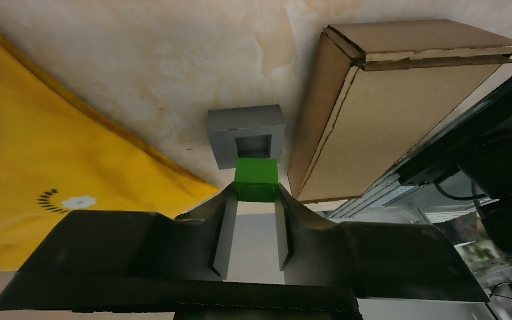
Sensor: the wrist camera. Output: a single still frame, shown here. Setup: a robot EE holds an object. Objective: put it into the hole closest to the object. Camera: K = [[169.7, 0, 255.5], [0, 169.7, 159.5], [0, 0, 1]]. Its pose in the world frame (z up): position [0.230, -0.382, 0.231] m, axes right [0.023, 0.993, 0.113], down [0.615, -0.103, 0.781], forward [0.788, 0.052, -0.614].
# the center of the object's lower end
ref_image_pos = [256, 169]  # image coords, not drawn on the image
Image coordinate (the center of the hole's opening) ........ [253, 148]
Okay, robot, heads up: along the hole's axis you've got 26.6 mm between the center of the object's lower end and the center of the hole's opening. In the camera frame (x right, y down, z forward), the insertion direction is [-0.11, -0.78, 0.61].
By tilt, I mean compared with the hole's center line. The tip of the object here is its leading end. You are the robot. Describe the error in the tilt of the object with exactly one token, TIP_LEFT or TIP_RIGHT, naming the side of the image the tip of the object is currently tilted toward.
TIP_RIGHT
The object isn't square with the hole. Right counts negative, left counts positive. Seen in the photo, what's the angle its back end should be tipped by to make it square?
-8°
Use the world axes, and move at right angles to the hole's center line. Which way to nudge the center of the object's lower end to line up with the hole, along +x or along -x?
+x
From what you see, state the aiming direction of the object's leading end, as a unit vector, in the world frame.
[0.01, 0.15, -0.99]
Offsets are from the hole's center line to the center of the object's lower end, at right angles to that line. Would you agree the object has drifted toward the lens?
Yes
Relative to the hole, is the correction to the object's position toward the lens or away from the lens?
Away from the lens
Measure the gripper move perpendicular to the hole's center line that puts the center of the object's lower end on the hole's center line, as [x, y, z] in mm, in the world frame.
[2.6, -0.2, 0.0]
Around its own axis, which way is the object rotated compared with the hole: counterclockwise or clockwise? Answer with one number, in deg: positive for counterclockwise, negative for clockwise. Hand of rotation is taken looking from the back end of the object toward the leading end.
-2
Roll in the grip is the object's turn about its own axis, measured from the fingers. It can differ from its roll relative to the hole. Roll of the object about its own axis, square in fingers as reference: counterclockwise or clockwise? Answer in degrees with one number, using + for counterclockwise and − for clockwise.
-2
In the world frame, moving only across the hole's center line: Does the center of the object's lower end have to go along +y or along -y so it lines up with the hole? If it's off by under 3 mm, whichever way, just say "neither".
neither
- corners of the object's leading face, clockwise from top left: [236, 157], [277, 158], [273, 180], [239, 179]
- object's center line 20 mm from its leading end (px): [255, 190]
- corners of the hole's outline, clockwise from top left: [233, 137], [271, 134], [270, 158], [237, 161]
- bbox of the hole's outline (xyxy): [233, 134, 271, 161]
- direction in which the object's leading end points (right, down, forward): [0.04, -0.78, 0.62]
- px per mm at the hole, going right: 1.0
